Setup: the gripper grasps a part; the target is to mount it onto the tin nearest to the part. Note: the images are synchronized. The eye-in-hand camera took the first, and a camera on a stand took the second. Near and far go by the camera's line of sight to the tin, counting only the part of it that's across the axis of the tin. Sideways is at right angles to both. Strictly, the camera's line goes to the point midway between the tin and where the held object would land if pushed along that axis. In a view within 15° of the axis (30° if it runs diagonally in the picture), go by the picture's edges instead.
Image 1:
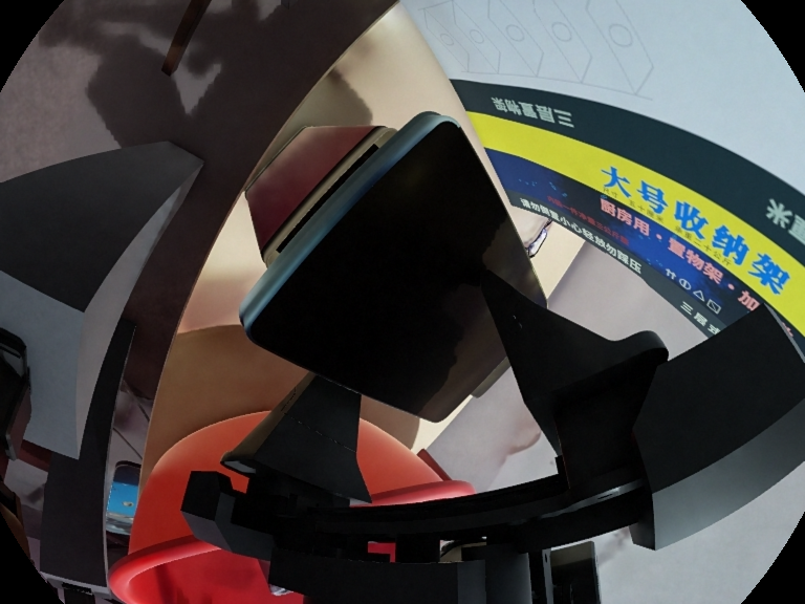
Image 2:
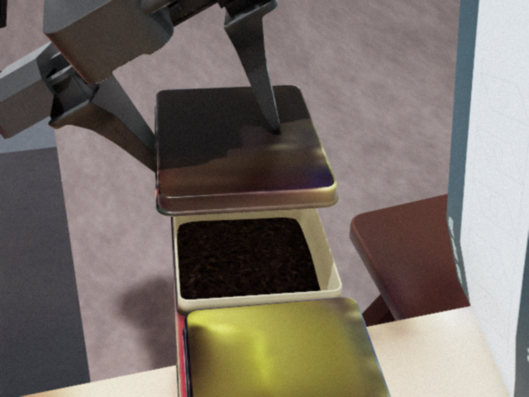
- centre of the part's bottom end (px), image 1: (431,304)
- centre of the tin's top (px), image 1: (400,263)
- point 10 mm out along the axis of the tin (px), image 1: (409,270)
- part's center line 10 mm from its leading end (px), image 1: (445,317)
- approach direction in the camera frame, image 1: [-0.49, -0.48, 0.73]
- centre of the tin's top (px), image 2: (248,228)
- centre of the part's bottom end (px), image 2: (237,150)
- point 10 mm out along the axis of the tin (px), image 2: (249,214)
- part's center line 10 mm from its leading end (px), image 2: (237,135)
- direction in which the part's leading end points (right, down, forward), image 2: [-0.02, 0.83, 0.56]
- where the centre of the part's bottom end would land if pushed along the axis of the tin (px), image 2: (236,217)
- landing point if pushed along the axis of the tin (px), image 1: (381,260)
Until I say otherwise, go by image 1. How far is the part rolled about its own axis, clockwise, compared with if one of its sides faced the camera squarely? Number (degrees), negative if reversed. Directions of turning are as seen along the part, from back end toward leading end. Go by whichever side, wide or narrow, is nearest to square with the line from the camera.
1
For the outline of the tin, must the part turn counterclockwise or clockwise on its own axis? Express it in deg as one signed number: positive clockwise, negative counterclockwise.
0
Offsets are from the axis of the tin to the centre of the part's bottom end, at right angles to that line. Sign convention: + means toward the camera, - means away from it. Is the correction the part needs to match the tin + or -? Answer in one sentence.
The correction is -.
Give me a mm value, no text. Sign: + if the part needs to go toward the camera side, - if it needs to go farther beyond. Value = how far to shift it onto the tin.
-11.3
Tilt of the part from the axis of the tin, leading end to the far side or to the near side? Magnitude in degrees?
1° to the far side
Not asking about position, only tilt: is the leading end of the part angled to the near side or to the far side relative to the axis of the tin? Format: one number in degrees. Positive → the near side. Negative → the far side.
-1
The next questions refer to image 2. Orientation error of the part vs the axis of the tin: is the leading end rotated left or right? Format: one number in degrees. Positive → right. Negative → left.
1
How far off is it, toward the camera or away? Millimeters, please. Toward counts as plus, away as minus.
-10.2 mm
